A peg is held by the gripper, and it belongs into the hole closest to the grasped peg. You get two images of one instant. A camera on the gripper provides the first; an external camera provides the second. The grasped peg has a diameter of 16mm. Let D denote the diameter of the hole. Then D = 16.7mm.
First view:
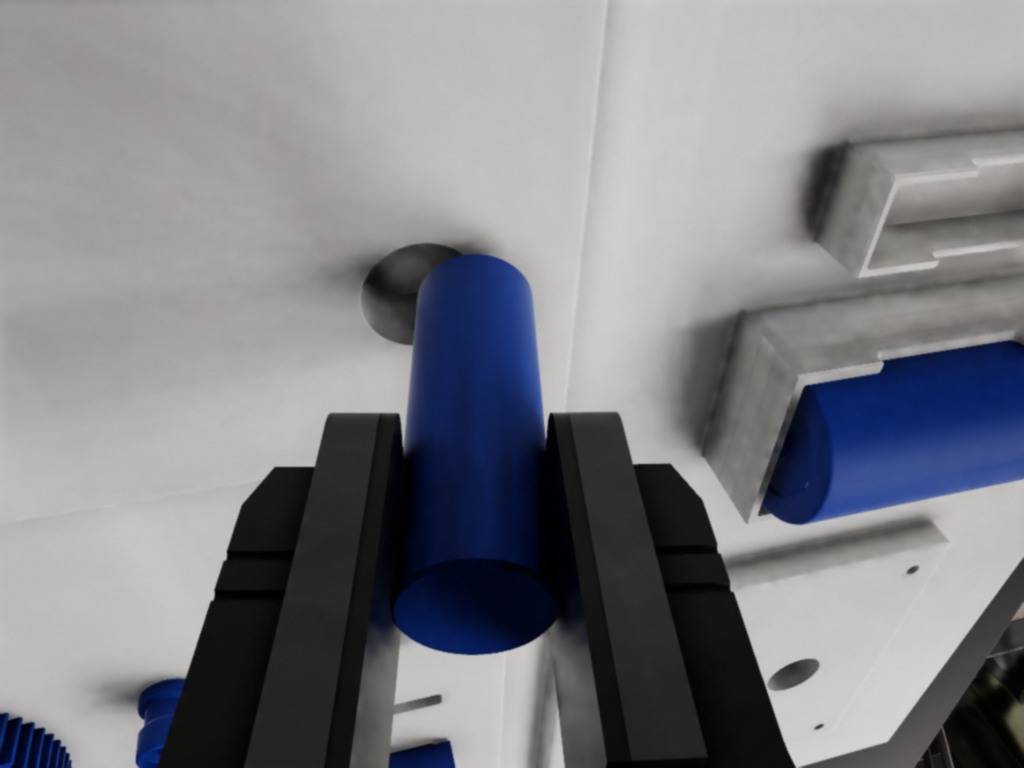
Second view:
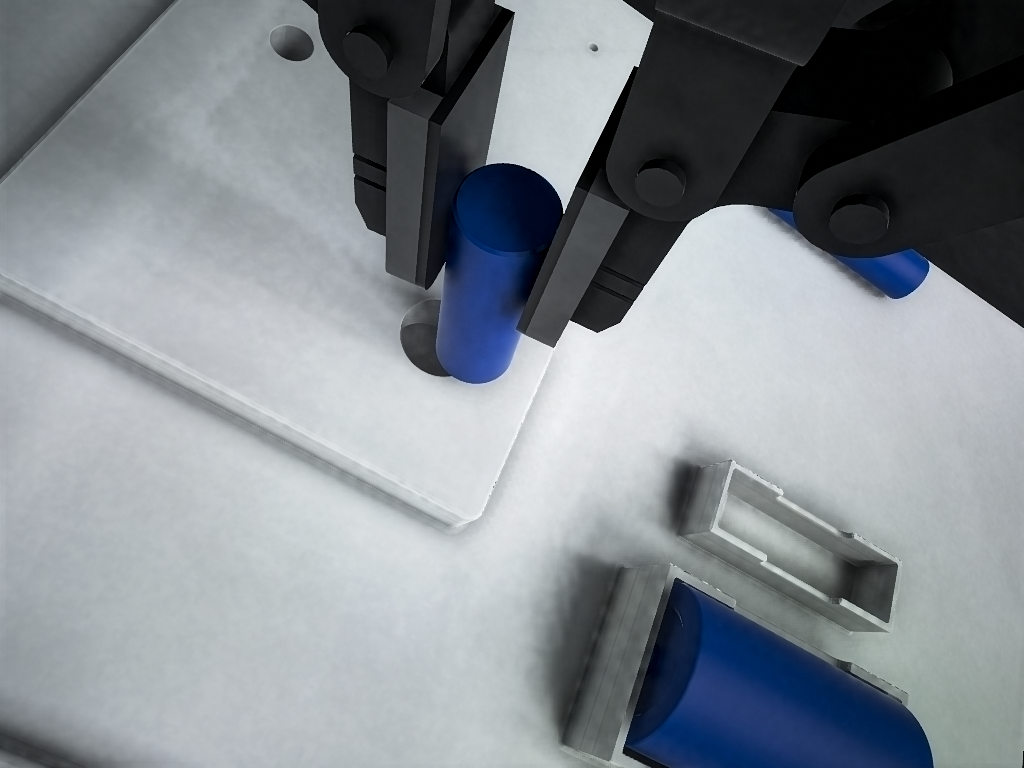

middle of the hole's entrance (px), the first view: [421, 297]
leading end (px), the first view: [475, 301]
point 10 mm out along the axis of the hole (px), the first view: [435, 339]
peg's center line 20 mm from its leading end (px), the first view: [475, 399]
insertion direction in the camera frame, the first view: [-0.26, -0.63, 0.73]
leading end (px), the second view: [474, 348]
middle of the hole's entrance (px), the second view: [440, 337]
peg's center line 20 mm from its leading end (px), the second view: [485, 302]
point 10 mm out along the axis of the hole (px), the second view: [454, 319]
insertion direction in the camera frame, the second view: [-0.36, 0.29, 0.89]
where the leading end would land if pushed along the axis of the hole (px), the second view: [470, 353]
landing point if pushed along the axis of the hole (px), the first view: [470, 289]

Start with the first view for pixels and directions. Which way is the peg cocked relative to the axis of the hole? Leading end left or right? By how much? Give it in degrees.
13° right

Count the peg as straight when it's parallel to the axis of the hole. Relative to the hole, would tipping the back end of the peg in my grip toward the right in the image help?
Yes

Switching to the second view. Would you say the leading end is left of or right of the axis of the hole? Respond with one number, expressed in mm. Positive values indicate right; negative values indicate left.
+6.5

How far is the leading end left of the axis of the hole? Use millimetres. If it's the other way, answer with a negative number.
-6.5
